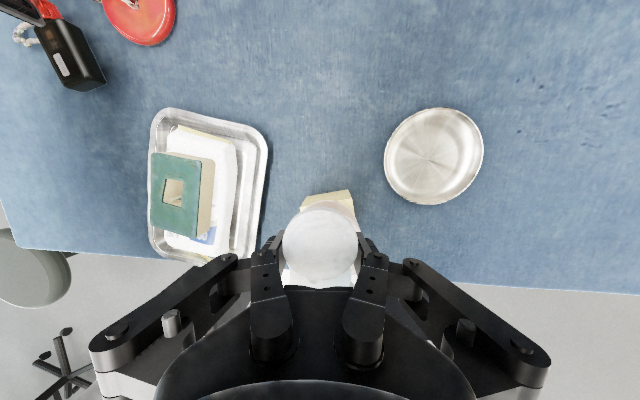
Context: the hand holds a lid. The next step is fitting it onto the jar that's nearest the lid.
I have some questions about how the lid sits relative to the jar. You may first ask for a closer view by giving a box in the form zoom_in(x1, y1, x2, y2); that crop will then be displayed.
zoom_in(240, 100, 440, 300)
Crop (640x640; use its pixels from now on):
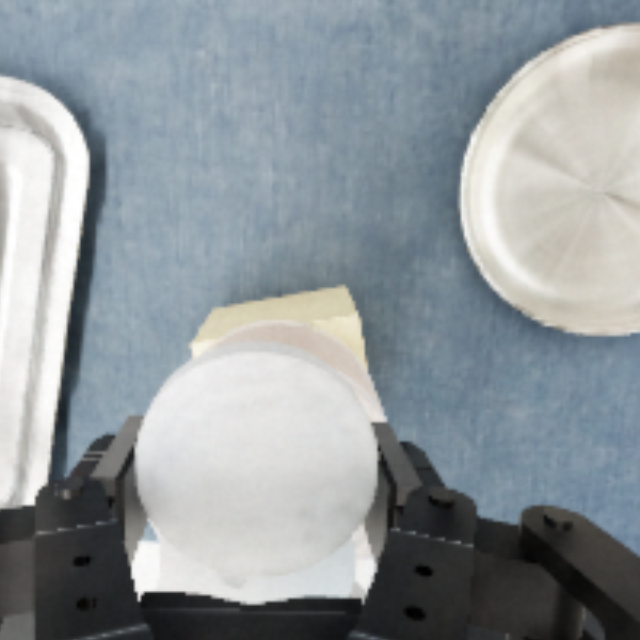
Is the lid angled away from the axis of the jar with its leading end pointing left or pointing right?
Left
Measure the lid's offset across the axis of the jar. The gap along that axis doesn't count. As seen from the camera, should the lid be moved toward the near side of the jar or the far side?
far
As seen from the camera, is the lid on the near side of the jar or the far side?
near
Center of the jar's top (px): x=256, y=561
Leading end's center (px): x=257, y=450
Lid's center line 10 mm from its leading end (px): x=256, y=471
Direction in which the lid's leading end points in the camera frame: [0.01, -0.22, 0.97]
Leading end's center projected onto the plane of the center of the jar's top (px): x=257, y=446
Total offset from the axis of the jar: 30.1 mm
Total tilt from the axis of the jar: 3°
